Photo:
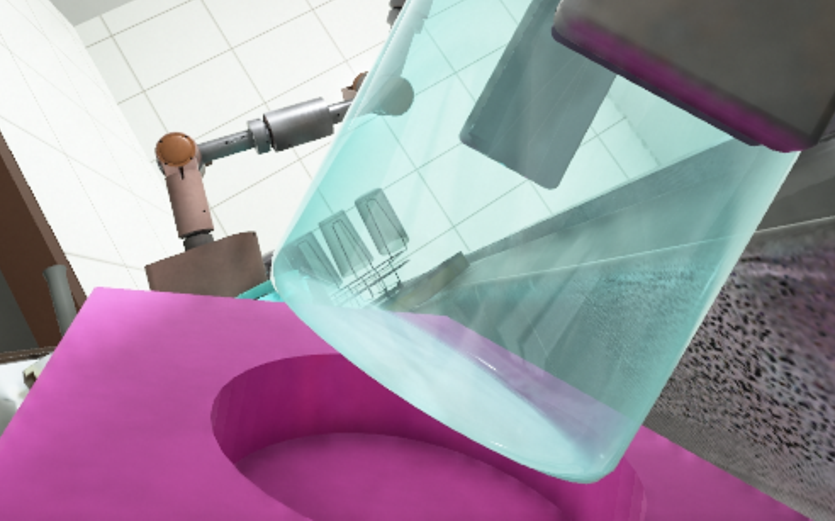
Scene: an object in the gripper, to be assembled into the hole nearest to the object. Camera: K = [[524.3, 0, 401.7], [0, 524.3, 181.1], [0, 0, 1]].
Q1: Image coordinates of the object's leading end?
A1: (426, 362)
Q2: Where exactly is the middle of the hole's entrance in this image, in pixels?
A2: (424, 422)
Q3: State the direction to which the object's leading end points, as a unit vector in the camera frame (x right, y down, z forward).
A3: [-0.50, 0.86, -0.08]
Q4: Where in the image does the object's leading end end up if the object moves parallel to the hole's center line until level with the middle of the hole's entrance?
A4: (414, 429)
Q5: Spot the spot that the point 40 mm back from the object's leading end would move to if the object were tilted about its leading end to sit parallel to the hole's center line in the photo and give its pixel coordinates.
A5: (475, 78)
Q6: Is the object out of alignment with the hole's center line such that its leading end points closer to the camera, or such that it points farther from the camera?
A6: Closer
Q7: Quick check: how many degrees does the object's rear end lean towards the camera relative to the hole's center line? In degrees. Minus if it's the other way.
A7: -5
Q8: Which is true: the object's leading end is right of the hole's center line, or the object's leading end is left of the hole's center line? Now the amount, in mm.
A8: Left, 1.1 mm
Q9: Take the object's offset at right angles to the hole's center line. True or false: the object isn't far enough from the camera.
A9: True
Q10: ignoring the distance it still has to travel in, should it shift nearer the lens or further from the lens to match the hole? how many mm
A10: further from the lens, 3.1 mm
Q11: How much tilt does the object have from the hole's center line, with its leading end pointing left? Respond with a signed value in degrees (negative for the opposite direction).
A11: 19
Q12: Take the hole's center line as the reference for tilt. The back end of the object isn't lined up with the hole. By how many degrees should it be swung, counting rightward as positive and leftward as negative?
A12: -19°
